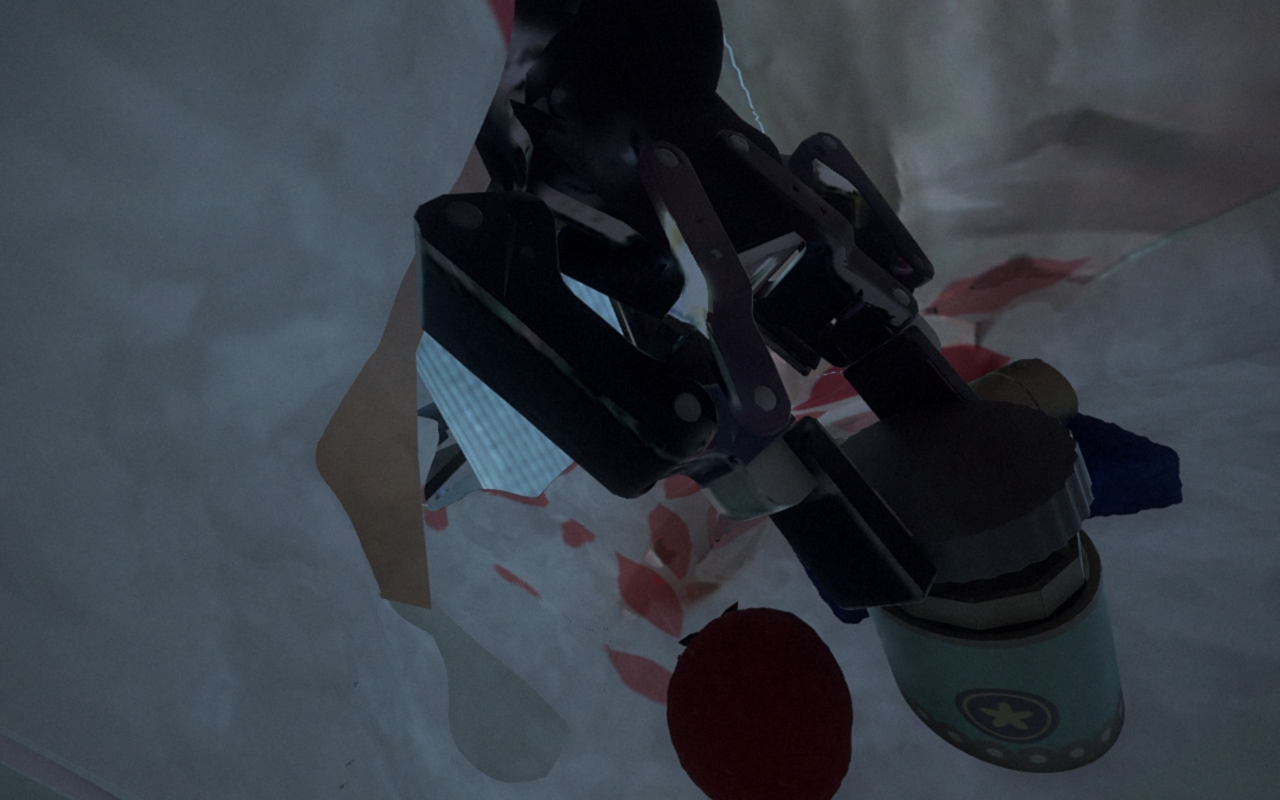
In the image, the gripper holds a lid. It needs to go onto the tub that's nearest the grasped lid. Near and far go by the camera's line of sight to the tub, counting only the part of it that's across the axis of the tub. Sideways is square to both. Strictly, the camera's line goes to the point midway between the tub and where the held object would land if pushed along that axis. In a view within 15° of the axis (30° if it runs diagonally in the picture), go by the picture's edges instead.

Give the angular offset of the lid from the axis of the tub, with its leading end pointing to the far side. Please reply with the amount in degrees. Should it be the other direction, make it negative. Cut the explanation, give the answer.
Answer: -1
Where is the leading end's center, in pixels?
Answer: (939, 496)
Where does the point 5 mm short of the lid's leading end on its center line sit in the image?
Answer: (931, 478)
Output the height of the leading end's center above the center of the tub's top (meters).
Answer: 0.008
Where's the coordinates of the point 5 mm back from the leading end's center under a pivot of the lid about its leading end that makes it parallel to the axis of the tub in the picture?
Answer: (934, 478)
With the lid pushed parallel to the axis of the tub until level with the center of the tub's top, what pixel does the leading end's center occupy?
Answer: (947, 523)
